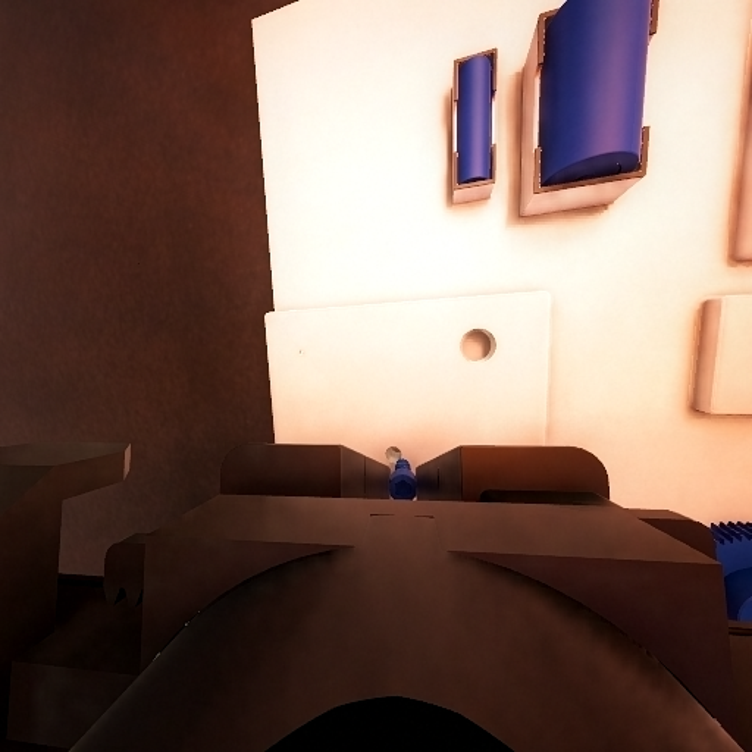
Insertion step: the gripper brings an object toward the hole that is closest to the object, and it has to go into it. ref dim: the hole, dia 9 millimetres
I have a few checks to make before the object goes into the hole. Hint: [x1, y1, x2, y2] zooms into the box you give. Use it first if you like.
[340, 390, 490, 540]
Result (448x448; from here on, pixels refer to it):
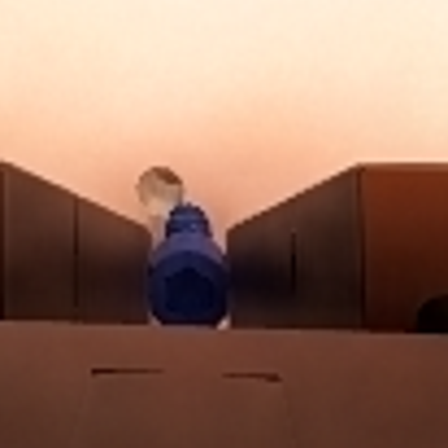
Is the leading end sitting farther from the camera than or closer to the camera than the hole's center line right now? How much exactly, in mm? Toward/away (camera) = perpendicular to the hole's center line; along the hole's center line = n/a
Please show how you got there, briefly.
Leading end at [188, 225], hole at [160, 191]
Gap along the axis ≈ 3.7 mm
Pushed straight in, it lands at [191, 216]
Its miss has a component of 11.0 px farther from the camera
Scale that way ≈ 5.0 px/mm
Offset = 11.0 / 5.0 = 2.2 mm
Final answer: farther, 2.2 mm
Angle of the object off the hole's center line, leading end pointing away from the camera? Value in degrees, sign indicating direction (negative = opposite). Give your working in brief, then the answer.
Leading end at [188, 225]
20 mm back along its center line: [188, 270]
If it were straight, that would be at [169, 283]
The difference has a component of 19.0 px closer to the camera
At about 5.86 px/mm, that's 19.0 / 5.86 = 3.2 mm
Its rear end leans asin(3.2 / 20) = 9° that way, so its leading end points farther from the camera
Final answer: +9
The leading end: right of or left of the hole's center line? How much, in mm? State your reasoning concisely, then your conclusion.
Leading end at [188, 225], hole at [160, 191]
Gap along the axis ≈ 3.7 mm
Pushed straight in, it lands at [191, 216]
Its miss has a component of 38.1 px right
Scale that way ≈ 5.45 px/mm
Offset = 38.1 / 5.45 = 7.0 mm
Final answer: right, 7.0 mm
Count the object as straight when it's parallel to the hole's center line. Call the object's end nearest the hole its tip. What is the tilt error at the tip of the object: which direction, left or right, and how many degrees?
Left, 6°
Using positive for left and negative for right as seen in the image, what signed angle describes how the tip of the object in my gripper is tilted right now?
6°
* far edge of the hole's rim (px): [152, 212]
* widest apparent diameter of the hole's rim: 49 px
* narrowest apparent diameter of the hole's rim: 44 px
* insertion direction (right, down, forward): [0.24, -0.12, 0.96]
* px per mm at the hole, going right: 5.4
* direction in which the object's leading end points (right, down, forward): [0.10, 0.00, 1.00]
